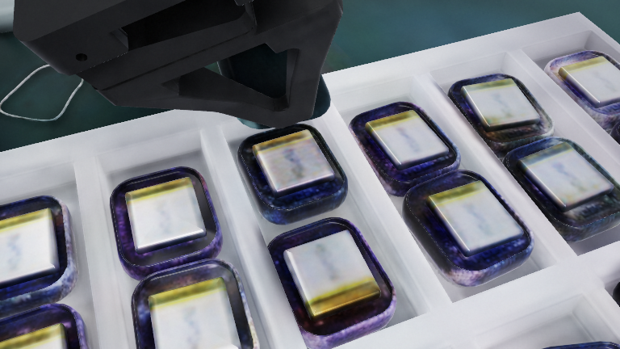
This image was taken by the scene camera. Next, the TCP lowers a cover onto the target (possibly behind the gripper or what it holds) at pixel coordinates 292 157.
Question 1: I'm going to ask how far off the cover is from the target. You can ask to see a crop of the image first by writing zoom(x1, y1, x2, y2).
zoom(170, 20, 390, 240)
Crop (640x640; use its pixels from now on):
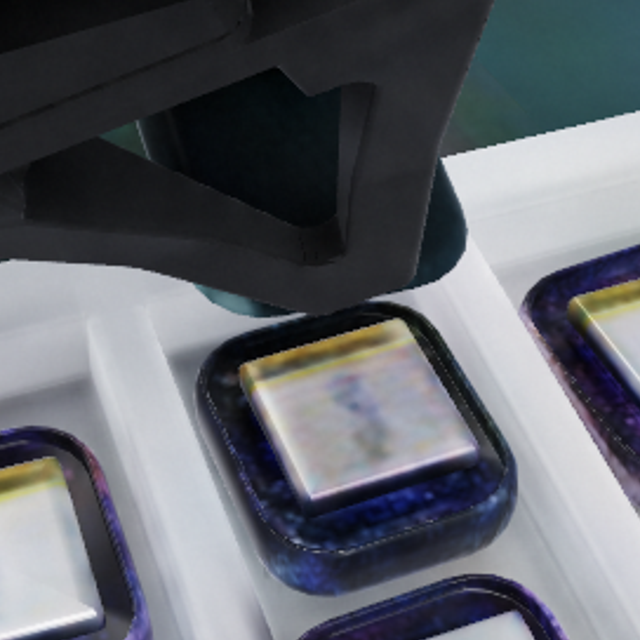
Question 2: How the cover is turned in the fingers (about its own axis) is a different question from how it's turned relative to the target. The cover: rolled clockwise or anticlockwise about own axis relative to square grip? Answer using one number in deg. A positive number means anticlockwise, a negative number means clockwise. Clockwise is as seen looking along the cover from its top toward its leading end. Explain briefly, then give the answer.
Across its leading end, its midline runs from [158, 192] to [431, 141]
Square in the fingers, that would run from [155, 177] to [436, 155]
So it's rolled about 7° anticlockwise
So: 7
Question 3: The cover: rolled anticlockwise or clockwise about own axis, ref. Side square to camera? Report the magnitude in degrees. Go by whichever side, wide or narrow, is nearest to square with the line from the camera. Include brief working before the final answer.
Across its leading end, its midline runs from [158, 192] to [431, 141]
Square to the camera, that would run from [155, 149] to [439, 183]
So it's rolled about 22° anticlockwise
So: Anticlockwise, 22°
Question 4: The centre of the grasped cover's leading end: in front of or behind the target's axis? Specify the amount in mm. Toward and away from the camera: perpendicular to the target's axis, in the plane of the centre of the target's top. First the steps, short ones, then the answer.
Leading end at [298, 166], target at [356, 401]
Gap along the axis ≈ 32.2 mm
Pushed straight on, it lands at [307, 337]
Its miss has a component of 65.3 px away from the viewer
Scale that way ≈ 4.84 px/mm
Offset = 65.3 / 4.84 = 13.5 mm
So: Behind, 13.5 mm
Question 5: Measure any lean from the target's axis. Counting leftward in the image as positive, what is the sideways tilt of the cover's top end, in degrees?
-6°
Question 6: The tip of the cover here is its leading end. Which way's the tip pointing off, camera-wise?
Away from the camera.
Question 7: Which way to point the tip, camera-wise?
Toward the camera.
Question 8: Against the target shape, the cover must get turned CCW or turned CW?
CCW
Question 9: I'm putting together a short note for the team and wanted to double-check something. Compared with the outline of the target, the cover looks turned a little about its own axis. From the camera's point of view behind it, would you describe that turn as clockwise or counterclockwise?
Clockwise
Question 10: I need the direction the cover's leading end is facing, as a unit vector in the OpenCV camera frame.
[-0.12, 0.50, 0.86]
